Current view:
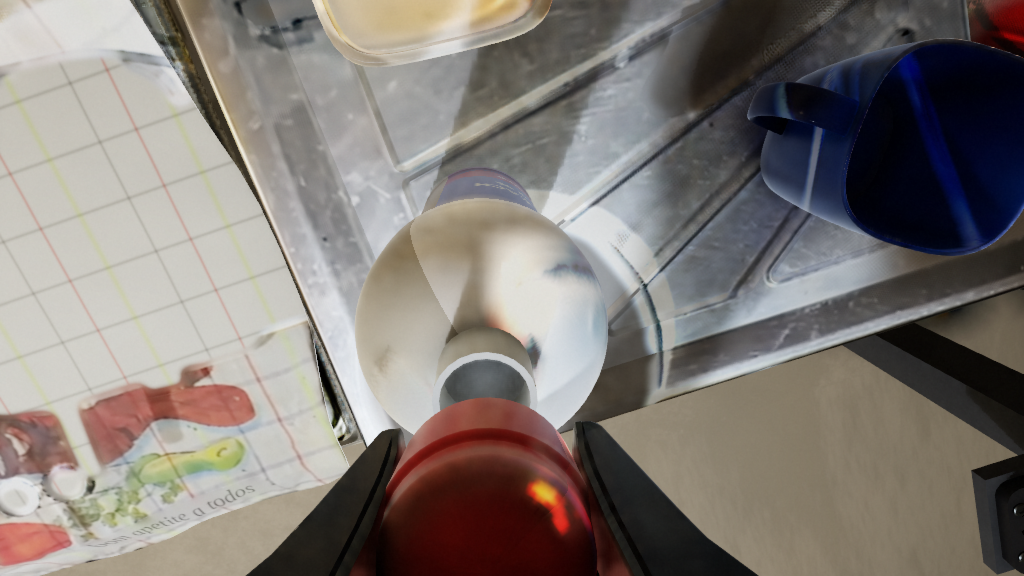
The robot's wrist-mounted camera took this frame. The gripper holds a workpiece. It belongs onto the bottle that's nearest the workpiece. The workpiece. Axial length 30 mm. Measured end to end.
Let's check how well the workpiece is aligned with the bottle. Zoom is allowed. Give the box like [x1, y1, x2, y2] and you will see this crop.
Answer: [280, 166, 690, 576]
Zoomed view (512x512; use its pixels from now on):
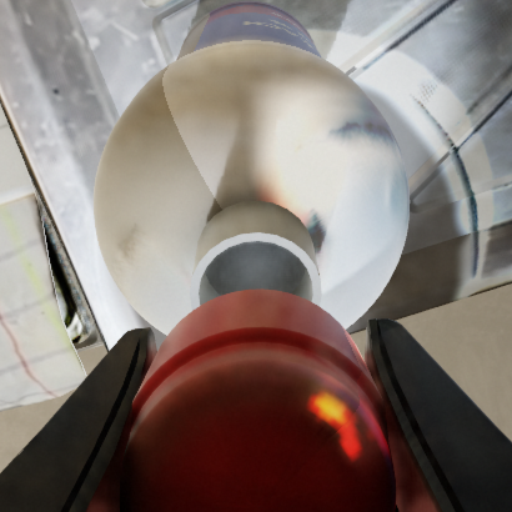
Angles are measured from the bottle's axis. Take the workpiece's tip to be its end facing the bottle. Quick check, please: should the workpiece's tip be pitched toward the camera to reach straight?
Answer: Yes
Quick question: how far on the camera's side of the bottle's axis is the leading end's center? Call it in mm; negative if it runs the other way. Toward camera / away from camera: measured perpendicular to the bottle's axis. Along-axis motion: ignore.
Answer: 2
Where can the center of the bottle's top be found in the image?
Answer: (256,294)
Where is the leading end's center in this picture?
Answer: (258,395)
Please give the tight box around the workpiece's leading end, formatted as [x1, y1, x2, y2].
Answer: [148, 287, 367, 504]
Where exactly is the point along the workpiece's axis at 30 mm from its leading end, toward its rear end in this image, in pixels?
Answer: (258,508)
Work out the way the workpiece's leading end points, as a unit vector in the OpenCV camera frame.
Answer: [-0.04, -0.01, 1.00]
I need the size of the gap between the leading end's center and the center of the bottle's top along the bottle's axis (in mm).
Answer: 33 mm
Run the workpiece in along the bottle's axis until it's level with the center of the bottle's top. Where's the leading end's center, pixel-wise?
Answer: (255,284)
